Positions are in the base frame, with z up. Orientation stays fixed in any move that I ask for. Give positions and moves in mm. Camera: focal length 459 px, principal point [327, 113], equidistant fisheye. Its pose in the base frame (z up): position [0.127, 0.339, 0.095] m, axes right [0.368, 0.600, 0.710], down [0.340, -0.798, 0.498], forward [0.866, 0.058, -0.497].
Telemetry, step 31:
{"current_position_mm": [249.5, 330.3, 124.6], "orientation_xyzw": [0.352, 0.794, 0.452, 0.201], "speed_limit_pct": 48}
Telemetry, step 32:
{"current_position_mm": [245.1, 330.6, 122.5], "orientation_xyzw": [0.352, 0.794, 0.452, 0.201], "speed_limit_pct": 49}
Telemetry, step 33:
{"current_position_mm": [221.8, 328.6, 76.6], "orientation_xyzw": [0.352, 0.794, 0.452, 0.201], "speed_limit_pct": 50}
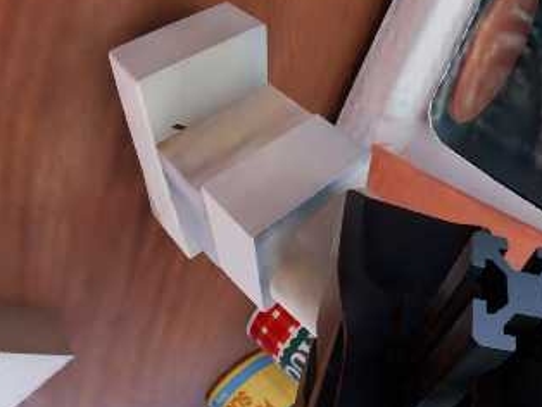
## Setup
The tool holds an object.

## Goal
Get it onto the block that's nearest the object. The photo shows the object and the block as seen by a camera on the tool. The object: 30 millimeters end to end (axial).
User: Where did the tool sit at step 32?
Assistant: [245.1, 330.6, 122.5]

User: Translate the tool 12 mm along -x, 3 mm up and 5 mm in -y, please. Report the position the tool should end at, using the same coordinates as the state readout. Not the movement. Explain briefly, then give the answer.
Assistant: Now at [221.8, 328.6, 76.6]
Move by [-12.0, -5.0, 3.0]
x: 221.8 - 12.0 = 209.8
y: 328.6 - 5.0 = 323.6
z: 76.6 + 3.0 = 79.6
Answer: [209.8, 323.6, 79.6]

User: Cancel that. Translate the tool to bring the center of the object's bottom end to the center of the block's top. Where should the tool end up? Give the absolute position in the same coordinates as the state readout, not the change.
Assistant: [219.4, 329.1, 75.5]
